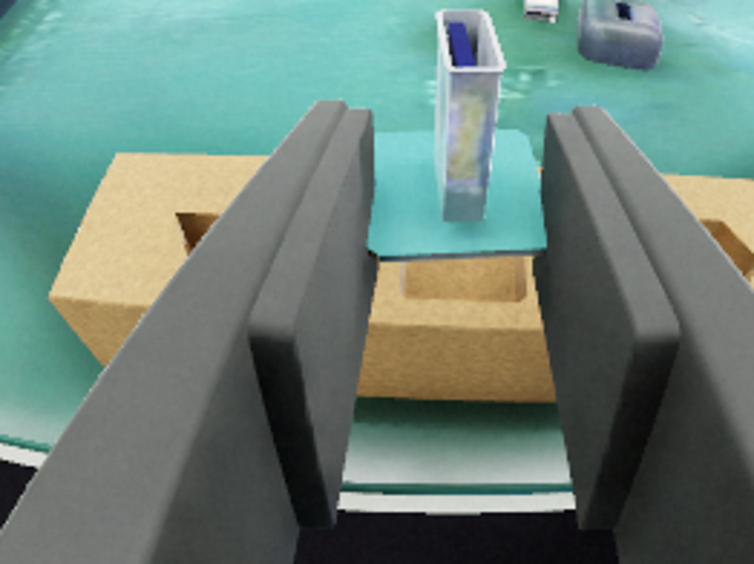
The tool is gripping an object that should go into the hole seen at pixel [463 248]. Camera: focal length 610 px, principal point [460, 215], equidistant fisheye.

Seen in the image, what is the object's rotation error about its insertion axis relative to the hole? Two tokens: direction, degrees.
anticlockwise 7
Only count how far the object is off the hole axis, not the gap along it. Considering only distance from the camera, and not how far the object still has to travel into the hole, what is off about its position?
It is too close to the camera
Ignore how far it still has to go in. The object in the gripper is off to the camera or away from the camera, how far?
To the camera, 19.1 mm.
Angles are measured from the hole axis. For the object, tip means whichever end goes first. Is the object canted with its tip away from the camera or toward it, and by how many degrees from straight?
Tip toward the camera, 4°
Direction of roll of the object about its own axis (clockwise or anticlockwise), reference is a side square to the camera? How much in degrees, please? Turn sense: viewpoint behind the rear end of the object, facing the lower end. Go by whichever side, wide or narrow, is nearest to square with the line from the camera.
Anticlockwise, 8°
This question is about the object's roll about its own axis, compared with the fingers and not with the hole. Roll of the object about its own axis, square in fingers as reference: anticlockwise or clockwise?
Anticlockwise
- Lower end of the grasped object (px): [454, 199]
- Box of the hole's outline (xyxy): [398, 199, 527, 302]
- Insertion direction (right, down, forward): [-0.05, 0.66, 0.75]
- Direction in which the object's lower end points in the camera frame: [-0.05, 0.71, 0.70]
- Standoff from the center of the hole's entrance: 34.1 mm
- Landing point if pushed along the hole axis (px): [446, 334]
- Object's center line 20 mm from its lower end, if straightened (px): [463, 69]
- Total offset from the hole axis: 19.2 mm
